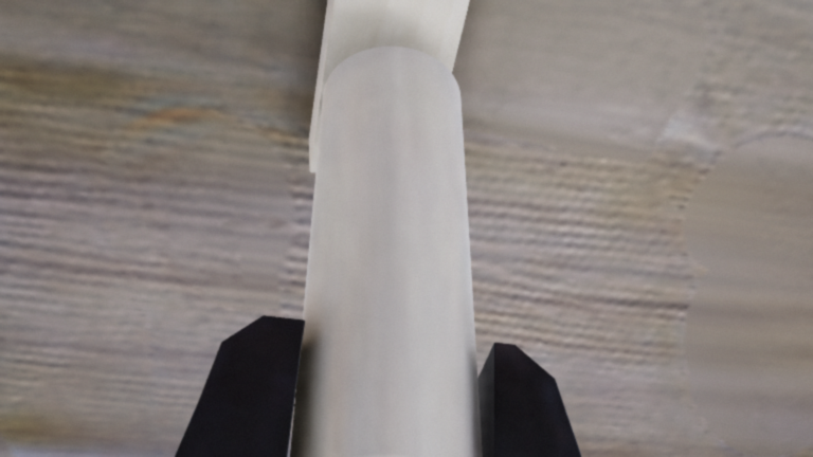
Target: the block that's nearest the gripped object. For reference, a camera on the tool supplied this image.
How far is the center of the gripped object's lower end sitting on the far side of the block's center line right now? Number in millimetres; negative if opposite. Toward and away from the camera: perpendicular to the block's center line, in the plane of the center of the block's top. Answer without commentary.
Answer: -2.6
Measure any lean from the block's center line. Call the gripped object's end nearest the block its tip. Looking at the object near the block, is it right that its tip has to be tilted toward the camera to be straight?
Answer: No
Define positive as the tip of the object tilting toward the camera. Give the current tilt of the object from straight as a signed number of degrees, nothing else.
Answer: 8
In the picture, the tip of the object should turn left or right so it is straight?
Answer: left
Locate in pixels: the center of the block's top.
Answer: (387, 75)
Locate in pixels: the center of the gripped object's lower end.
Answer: (391, 101)
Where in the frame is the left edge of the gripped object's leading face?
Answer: (324, 106)
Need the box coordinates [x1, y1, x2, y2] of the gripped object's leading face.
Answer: [322, 46, 460, 150]
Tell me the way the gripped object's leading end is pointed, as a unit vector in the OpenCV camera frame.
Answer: [0.00, -0.76, 0.65]
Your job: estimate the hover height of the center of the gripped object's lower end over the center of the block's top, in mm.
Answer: 14.6
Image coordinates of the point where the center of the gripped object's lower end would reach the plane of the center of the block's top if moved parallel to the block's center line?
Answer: (386, 66)
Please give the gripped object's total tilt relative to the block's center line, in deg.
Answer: 10
